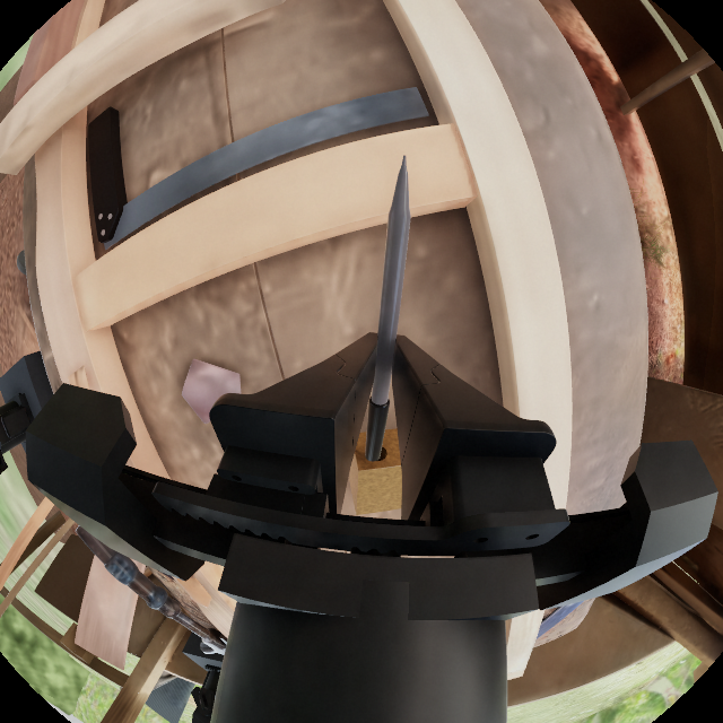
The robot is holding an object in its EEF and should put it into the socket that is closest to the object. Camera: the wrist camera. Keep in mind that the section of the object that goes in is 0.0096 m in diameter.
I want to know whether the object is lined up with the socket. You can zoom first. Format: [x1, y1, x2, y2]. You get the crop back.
[310, 370, 430, 490]
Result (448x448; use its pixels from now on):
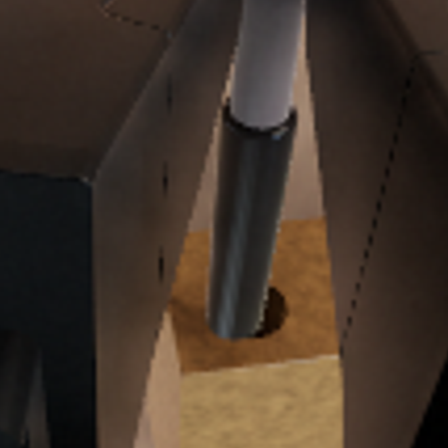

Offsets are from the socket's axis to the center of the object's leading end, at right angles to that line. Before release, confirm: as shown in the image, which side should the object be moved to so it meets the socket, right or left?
Right

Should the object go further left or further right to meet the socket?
right

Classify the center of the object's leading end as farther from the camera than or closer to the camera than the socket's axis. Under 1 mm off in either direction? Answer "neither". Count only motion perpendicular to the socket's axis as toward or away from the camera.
Closer

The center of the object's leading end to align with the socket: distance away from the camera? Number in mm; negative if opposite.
+7.0
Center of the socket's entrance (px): [249, 308]
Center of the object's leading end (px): [232, 323]
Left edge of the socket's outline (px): [209, 304]
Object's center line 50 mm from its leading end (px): [265, 67]
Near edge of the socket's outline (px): [245, 339]
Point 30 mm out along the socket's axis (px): [264, 169]
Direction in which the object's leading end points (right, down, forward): [-0.05, 0.81, 0.58]
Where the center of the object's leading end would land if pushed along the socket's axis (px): [231, 342]
